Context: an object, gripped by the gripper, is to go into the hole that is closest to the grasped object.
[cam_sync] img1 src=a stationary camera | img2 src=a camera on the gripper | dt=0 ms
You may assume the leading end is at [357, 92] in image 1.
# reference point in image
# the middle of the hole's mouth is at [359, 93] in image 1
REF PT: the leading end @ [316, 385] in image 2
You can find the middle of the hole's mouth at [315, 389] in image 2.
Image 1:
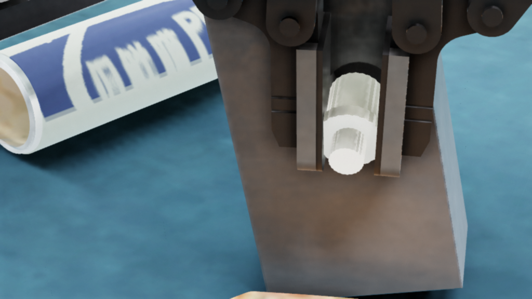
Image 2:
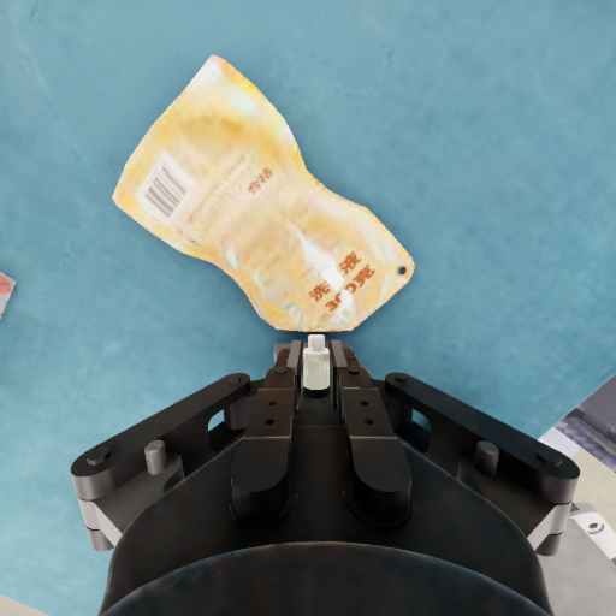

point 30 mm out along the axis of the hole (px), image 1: [347, 145]
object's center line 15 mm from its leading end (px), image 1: [351, 128]
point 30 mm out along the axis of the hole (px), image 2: [316, 340]
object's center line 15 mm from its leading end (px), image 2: [316, 359]
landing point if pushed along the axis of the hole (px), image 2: [316, 391]
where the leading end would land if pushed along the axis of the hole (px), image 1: [358, 86]
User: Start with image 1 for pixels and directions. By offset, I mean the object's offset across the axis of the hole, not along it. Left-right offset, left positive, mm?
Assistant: 0.8 mm
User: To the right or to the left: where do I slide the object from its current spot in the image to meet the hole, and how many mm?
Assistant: To the right, 0.8 mm
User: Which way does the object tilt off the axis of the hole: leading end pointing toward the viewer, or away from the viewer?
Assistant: toward
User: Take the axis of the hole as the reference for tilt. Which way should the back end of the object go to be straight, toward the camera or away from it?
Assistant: Toward the camera, by 13.0°.
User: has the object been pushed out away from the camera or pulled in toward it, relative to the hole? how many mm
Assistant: pulled in toward the camera, 1.9 mm
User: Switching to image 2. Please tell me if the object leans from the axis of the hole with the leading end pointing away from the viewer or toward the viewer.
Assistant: toward
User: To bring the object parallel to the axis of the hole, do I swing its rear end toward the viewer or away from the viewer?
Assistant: toward
